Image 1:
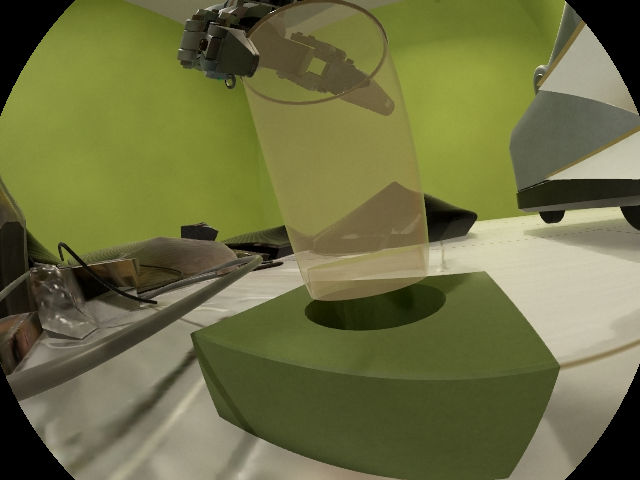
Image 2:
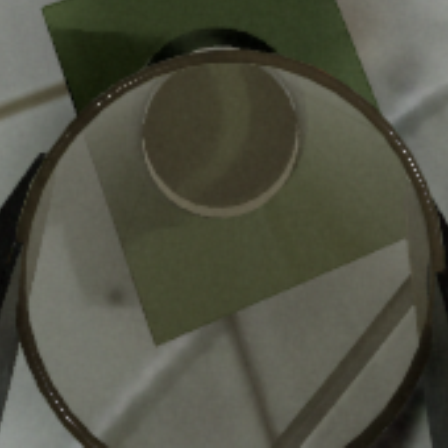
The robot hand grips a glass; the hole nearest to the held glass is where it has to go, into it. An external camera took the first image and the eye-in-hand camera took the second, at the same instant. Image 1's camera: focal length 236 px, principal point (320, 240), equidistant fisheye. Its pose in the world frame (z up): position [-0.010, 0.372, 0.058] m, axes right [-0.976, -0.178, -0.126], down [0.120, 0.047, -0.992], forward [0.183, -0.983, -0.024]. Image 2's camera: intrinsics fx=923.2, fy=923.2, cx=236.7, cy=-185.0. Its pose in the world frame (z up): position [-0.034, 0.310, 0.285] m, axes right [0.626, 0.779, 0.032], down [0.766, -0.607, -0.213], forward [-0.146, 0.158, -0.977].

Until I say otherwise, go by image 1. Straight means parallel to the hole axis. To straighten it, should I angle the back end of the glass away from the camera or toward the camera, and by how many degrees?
Toward the camera, 4 degrees
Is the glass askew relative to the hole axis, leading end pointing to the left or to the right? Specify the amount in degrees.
right, 5°
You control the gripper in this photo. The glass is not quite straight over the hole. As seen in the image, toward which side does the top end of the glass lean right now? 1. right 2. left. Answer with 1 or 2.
2
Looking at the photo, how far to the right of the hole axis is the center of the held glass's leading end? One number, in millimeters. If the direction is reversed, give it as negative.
-1.3
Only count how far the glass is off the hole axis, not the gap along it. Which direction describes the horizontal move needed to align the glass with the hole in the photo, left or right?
Right
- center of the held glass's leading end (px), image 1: (369, 283)
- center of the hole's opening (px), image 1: (374, 300)
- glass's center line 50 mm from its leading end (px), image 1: (337, 142)
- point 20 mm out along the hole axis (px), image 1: (368, 241)
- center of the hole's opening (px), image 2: (216, 120)
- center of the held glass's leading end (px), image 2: (220, 127)
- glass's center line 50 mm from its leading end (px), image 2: (224, 186)
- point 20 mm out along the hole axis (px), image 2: (217, 130)
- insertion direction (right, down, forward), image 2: [-0.03, 0.21, 0.98]
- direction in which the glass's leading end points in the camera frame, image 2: [-0.03, 0.10, 0.99]
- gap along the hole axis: 6.2 mm
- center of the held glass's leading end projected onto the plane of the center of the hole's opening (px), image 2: (219, 125)
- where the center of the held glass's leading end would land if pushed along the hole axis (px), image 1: (370, 301)
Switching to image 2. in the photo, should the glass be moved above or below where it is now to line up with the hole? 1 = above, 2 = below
1
